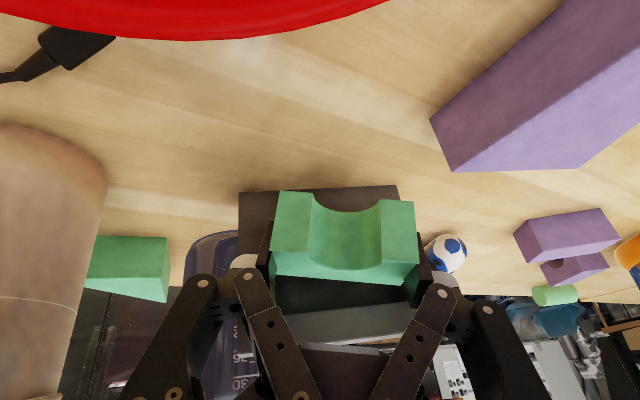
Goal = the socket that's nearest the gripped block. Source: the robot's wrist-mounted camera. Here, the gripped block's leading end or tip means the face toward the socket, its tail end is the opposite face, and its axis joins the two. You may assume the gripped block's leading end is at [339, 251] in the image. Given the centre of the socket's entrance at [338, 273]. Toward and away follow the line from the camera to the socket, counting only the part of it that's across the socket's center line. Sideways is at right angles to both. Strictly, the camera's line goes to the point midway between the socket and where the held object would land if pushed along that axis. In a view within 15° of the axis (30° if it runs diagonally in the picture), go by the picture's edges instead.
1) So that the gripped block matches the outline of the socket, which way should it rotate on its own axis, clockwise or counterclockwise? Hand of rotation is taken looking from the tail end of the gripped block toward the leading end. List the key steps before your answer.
Across its leading end, its midline runs from [280, 246] to [399, 256]
Matched to the socket, that would run from [279, 258] to [397, 245]
So it's rolled about 12° clockwise
Answer: Counterclockwise
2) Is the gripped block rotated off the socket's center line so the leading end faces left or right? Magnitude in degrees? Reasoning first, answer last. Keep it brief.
Leading end at [339, 251]
30 mm back along its center line: [344, 229]
If it were straight, that would be at [348, 229]
The difference has a component of 3.7 px left
At about 1.89 px/mm, that's 3.7 / 1.89 = 2.0 mm
Its tail end leans asin(2.0 / 30) = 4° that way, so its leading end points right
Answer: Right, 4°
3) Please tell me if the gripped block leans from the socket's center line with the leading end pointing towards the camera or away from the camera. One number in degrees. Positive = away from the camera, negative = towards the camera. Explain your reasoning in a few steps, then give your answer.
If it were straight, the gripped block would be seen about 25° from end-on
It's seen about 23° from end-on
Its tail end leans 25 - 23 = 2° towards the camera, so its leading end points away from the camera
Answer: +2
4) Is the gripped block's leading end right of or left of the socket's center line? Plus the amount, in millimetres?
Left, 5.0 mm
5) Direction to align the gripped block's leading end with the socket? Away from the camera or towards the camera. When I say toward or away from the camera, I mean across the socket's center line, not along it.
Towards
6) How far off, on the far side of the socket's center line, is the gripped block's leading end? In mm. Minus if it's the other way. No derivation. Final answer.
+11.0
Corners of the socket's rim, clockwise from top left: [272, 247], [391, 238], [408, 301], [276, 316]
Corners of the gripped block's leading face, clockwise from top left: [284, 220], [397, 230], [400, 286], [275, 275]
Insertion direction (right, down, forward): [-0.10, 0.53, 0.84]
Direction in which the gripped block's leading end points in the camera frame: [-0.03, 0.53, 0.85]
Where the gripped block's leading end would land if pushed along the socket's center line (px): [338, 255]
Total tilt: 4°
